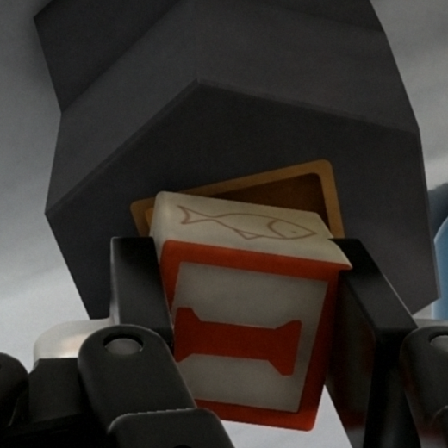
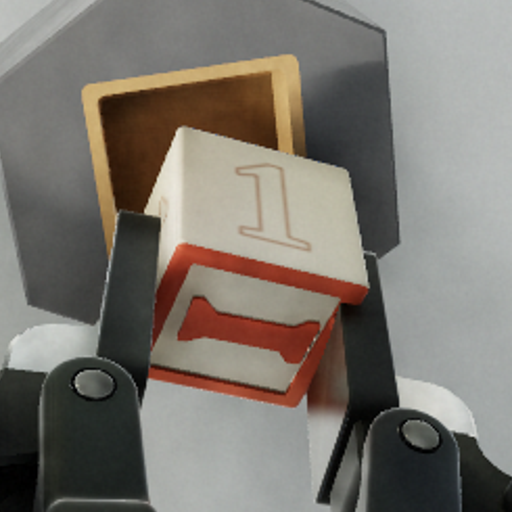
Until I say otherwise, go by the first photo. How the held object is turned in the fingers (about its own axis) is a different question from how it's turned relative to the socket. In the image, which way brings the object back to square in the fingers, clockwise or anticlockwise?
anticlockwise
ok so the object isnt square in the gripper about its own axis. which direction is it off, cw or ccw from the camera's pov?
cw
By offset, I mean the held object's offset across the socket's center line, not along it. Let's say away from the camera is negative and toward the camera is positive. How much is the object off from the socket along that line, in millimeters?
+3.8 mm
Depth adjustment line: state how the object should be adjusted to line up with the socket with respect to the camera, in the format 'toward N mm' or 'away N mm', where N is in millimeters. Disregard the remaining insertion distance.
away 3.8 mm
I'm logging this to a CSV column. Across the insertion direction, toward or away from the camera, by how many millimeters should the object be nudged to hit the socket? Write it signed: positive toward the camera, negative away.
-3.8
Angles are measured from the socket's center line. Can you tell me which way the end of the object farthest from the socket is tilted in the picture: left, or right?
Right
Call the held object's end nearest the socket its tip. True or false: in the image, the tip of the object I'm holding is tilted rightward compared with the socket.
False
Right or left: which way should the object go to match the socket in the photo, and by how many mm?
Right, 4.9 mm
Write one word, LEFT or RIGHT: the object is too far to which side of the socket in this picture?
LEFT
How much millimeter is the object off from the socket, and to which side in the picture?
4.9 mm to the left
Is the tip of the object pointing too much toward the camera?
No
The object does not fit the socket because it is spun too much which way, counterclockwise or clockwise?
clockwise
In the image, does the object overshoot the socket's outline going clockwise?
Yes.
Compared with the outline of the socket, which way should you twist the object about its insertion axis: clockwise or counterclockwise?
Twist it counterclockwise.
